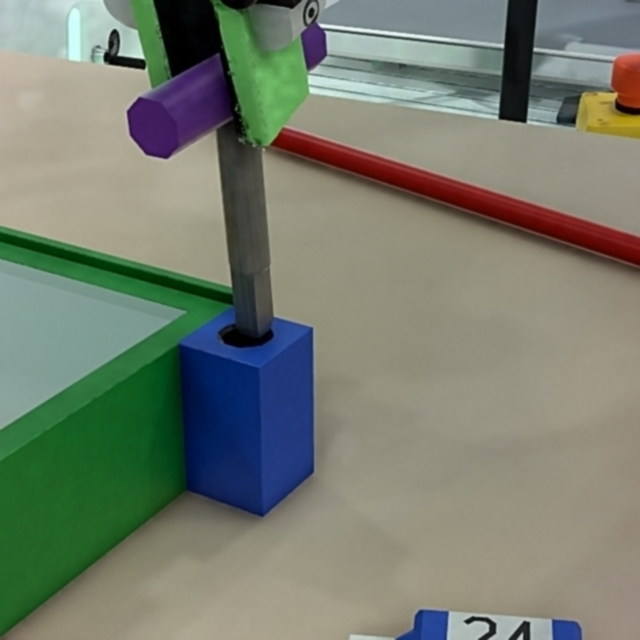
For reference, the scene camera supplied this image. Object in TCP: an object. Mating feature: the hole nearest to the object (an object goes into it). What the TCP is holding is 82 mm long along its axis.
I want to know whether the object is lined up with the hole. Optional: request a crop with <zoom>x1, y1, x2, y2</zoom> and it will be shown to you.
<zoom>160, 200, 330, 370</zoom>
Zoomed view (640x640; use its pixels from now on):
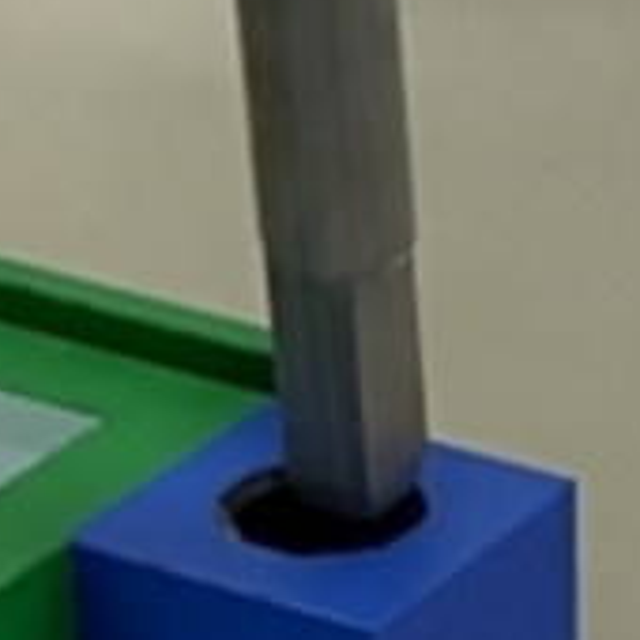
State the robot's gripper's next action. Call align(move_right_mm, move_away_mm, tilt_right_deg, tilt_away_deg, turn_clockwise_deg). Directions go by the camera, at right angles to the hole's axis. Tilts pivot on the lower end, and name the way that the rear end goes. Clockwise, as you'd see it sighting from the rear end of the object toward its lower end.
align(-2.9, 1.4, 3, 3, 0)
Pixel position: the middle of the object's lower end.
(360, 496)
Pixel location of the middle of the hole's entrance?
(322, 506)
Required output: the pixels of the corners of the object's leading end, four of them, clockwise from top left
(295, 507), (347, 464), (425, 485), (373, 528)
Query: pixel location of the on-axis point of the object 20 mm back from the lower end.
(338, 259)
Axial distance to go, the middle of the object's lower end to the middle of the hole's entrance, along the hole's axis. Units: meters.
0.002 m
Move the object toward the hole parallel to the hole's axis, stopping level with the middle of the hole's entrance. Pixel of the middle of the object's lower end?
(360, 514)
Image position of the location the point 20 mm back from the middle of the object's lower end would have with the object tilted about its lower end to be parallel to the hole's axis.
(354, 251)
